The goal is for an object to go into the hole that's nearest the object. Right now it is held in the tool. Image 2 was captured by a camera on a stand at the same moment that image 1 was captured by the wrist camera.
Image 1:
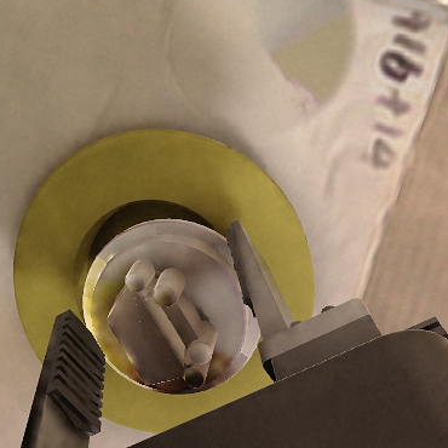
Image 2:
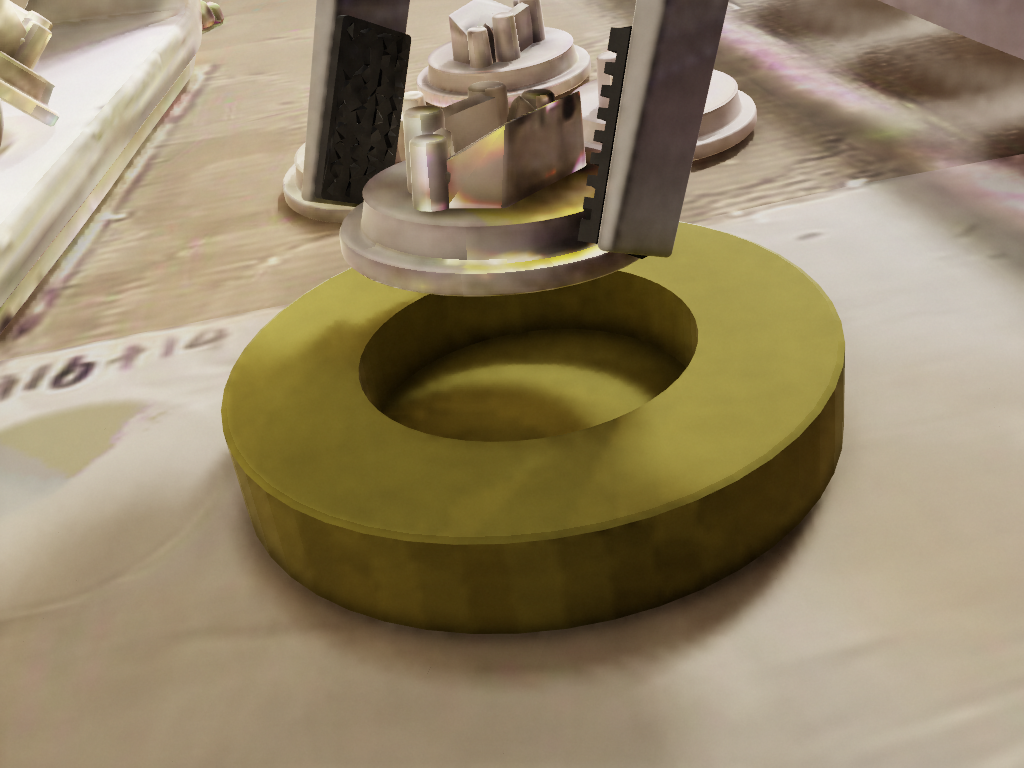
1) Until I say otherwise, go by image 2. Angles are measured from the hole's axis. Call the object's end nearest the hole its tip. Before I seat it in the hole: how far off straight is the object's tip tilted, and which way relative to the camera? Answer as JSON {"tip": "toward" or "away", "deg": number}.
{"tip": "toward", "deg": 5}
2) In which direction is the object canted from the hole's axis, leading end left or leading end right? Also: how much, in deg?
Left, 4°
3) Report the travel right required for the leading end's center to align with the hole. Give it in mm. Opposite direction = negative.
1.8
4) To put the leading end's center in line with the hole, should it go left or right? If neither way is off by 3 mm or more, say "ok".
ok
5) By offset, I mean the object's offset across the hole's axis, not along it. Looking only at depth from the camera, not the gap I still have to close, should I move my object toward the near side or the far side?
Toward the near side.
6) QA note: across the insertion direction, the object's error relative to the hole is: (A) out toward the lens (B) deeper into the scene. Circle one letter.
B
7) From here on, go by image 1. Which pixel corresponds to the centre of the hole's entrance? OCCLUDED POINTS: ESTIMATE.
[152, 284]
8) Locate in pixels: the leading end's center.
[171, 306]
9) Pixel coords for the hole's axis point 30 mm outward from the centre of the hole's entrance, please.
[132, 303]
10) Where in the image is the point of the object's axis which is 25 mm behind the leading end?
[160, 333]
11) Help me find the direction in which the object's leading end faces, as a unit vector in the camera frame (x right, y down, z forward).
[0.20, -0.18, 0.96]
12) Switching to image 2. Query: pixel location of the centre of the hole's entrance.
[526, 343]
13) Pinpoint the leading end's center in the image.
[502, 235]
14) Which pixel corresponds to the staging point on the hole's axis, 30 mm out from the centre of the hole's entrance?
[507, 212]
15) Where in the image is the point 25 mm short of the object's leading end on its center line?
[493, 117]
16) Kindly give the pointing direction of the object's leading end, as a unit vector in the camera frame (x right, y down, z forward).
[0.07, 0.89, 0.45]
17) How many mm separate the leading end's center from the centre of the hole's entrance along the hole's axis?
19.6 mm
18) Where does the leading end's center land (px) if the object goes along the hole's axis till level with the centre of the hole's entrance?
[514, 316]
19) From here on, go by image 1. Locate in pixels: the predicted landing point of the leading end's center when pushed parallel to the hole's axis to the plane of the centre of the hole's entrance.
[181, 293]
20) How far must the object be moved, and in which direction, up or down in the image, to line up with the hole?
2.9 mm up
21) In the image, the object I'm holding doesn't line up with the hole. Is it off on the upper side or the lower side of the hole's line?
lower
